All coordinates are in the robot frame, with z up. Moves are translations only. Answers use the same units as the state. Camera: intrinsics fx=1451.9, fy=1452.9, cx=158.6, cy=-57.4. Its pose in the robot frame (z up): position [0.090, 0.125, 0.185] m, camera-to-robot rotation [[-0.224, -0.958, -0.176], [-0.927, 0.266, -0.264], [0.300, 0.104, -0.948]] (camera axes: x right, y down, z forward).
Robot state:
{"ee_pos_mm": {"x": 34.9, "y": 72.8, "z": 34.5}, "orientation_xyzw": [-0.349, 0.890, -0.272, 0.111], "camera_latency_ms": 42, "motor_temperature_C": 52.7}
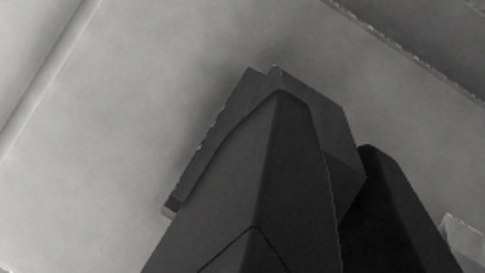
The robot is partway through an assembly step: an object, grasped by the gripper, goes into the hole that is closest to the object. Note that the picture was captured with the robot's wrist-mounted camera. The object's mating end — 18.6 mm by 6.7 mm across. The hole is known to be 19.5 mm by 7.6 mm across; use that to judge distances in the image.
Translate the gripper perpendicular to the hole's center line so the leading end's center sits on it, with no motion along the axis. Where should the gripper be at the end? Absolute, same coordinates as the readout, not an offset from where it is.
{"x": 32.1, "y": 73.5, "z": 34.5}

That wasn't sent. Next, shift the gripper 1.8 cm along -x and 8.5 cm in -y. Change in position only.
{"x": -18.0, "y": -85.0, "z": 0.0}
